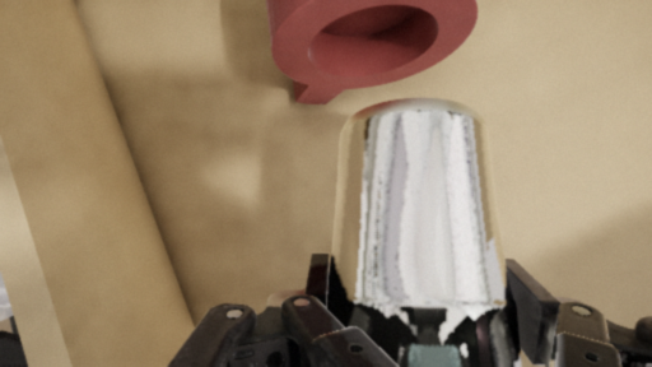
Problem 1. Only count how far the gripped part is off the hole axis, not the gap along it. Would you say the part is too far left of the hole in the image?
No
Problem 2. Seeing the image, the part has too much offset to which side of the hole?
The right
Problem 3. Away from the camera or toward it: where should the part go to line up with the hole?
Away from it
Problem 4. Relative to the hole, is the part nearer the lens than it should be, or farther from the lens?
Nearer
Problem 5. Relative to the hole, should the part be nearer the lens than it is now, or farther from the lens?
Farther
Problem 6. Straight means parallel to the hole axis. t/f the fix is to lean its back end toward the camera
false
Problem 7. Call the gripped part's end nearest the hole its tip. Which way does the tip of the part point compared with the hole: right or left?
Right
